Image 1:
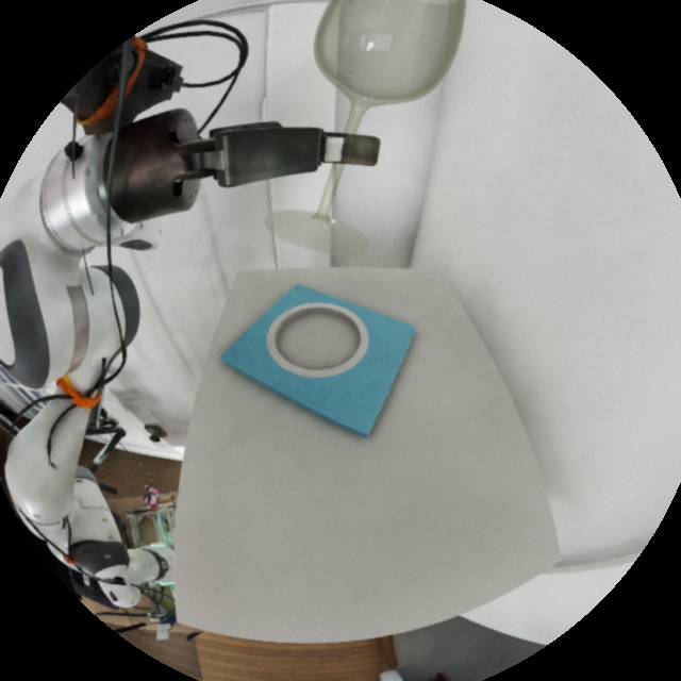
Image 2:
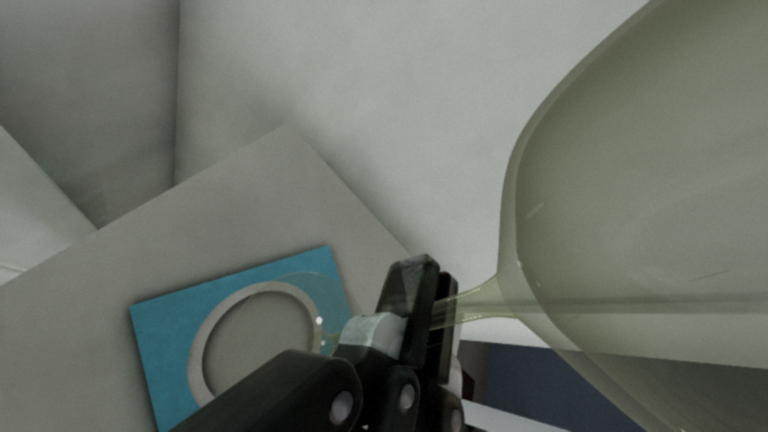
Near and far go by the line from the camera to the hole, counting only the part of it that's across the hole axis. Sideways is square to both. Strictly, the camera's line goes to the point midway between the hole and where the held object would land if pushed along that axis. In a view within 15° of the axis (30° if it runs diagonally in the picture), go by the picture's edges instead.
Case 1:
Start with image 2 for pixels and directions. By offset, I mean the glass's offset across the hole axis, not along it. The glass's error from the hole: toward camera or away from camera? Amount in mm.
Toward camera, 11 mm.
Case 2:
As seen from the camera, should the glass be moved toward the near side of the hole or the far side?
far
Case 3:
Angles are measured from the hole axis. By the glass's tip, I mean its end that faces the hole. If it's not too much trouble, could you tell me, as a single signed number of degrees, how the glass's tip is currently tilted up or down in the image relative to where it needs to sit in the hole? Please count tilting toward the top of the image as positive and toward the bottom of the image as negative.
-14.8°
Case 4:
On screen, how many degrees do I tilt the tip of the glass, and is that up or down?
14.8°, up
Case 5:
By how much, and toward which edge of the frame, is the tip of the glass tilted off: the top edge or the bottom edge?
14.8° toward the bottom edge
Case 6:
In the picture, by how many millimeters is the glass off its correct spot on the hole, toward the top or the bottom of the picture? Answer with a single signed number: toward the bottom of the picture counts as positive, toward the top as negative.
-3 mm
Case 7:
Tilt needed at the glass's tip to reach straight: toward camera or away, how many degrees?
Away, 2.0°
